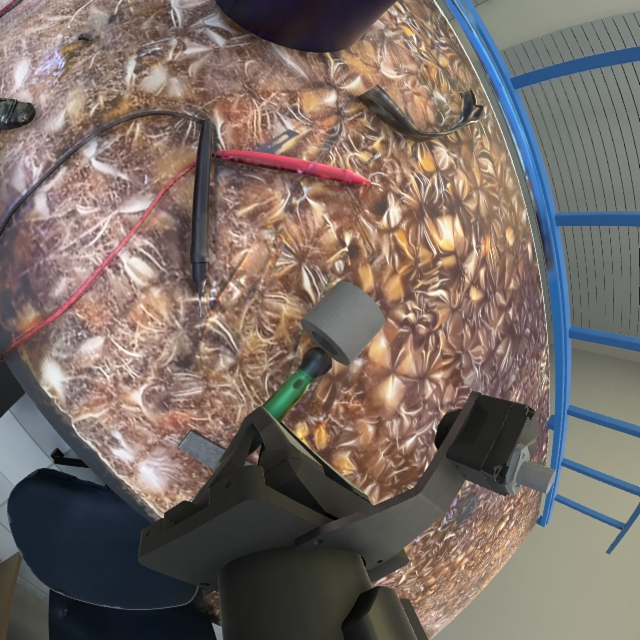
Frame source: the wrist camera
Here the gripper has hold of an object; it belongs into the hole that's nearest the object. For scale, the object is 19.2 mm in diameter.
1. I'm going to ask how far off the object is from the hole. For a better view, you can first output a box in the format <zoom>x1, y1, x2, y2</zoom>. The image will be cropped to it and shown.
<zoom>250, 320, 360, 430</zoom>
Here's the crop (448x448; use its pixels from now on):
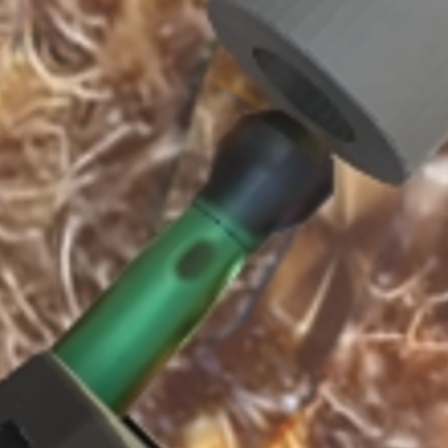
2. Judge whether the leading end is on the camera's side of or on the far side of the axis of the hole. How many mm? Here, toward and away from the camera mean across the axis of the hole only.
Can't tell exactly from this view: probably between 13.0 mm to the camera's side and 0.0 mm. I'd look again from closer, or from another side.
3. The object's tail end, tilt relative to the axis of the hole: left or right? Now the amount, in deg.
2° right
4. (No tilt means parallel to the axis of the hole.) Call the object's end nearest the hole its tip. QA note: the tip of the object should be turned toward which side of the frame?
Right
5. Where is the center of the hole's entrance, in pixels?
(303, 95)
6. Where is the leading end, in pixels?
(302, 136)
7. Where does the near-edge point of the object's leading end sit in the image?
(310, 128)
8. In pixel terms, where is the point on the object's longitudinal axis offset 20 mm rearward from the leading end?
(218, 231)
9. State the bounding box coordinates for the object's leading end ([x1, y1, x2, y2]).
[263, 102, 341, 169]
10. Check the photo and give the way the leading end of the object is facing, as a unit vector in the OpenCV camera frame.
[0.64, -0.71, 0.28]
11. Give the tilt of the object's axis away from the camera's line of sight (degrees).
78
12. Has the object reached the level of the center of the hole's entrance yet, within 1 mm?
no
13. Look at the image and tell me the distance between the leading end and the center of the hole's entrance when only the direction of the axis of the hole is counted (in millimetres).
5.6
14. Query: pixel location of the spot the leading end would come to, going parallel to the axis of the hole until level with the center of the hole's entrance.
(325, 110)
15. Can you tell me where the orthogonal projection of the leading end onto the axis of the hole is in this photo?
(279, 120)
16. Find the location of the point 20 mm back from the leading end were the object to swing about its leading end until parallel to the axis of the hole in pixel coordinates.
(215, 229)
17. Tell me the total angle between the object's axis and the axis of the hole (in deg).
2
